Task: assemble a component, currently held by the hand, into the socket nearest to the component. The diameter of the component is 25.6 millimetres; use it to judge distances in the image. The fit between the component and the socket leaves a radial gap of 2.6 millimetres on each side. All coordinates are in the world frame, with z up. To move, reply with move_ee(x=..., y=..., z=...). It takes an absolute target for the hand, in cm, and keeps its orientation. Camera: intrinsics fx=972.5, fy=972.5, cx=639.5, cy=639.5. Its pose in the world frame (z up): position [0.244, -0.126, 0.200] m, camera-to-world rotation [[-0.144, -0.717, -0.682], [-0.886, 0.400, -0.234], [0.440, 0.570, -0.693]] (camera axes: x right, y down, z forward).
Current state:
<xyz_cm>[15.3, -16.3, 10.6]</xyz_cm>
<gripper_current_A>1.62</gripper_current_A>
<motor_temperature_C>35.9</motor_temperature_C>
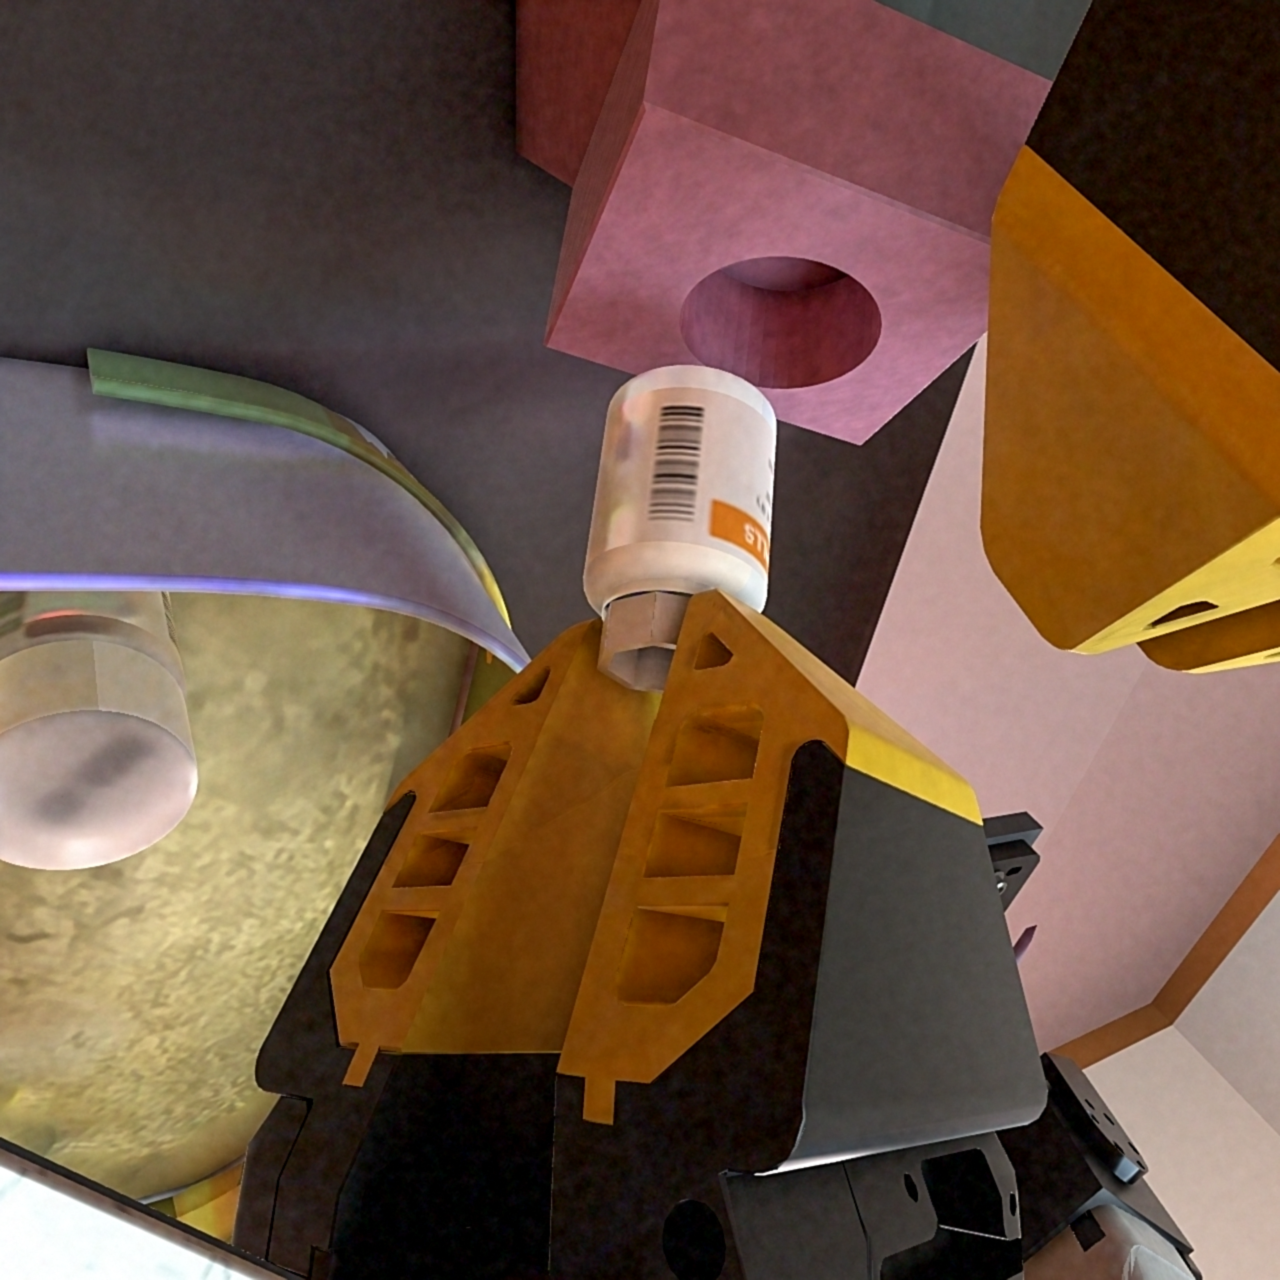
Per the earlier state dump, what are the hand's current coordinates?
[15.3, -16.3, 10.6]
